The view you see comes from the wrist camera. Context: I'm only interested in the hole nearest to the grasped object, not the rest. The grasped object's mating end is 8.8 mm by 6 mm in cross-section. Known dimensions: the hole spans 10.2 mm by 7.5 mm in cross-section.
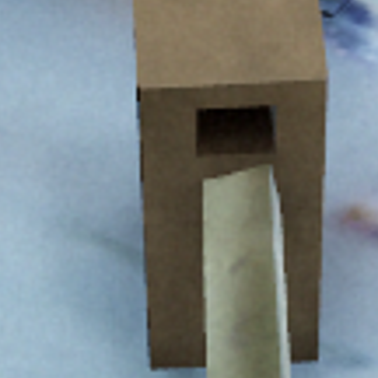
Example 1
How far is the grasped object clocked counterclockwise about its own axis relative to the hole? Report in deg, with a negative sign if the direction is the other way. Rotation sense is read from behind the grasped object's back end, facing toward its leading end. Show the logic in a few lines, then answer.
Across its leading end, its midline runs from (207, 199) to (275, 183)
Matched to the hole, that would run from (206, 192) to (276, 190)
So it's rolled about 15° counterclockwise
Answer: +15
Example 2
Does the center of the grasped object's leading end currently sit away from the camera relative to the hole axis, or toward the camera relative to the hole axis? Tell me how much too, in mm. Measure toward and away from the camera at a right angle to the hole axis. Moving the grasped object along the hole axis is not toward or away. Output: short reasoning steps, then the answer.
Leading end at (241, 191), hole at (236, 131)
Gap along the axis ≈ 8.7 mm
Pushed straight in, it lands at (237, 145)
Its miss has a component of 14.6 px away from the camera
Scale that way ≈ 6.23 px/mm
Offset = 14.6 / 6.23 = 2.3 mm
Answer: away, 2.3 mm
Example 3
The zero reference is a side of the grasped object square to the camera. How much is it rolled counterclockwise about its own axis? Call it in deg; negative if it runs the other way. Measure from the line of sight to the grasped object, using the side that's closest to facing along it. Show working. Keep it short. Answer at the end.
Across its leading end, its midline runs from (207, 199) to (275, 183)
Square to the camera, that would run from (206, 193) to (276, 189)
So it's rolled about 13° counterclockwise
Answer: +13
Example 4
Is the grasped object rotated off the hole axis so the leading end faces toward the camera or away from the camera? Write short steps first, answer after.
If it were straight, the grasped object would be seen about 41° from end-on
It's seen about 36° from end-on
Its back end leans 41 - 36 = 5° toward the camera, so its leading end points away from the camera
Answer: away
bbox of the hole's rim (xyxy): [195, 105, 277, 156]
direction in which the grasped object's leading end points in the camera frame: [0.02, -0.72, 0.69]
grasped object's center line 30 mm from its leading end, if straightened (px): (256, 362)
